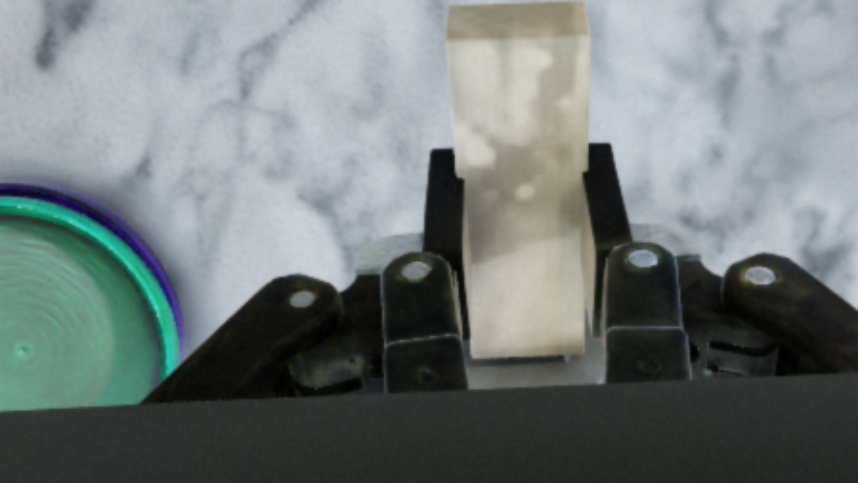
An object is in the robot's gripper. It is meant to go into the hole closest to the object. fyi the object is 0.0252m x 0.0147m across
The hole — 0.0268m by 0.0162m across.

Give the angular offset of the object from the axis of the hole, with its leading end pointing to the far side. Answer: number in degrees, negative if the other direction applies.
-4

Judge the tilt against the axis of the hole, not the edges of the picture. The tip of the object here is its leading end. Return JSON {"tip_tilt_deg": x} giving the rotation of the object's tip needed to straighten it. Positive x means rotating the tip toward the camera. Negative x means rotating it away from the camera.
{"tip_tilt_deg": -4}
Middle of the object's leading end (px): (526, 336)
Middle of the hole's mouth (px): (509, 339)
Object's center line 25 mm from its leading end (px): (524, 247)
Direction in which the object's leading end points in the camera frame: [0.02, 0.74, 0.67]
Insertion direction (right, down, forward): [0.02, 0.69, 0.72]
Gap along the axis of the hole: 1.2 mm
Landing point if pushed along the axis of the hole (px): (526, 339)
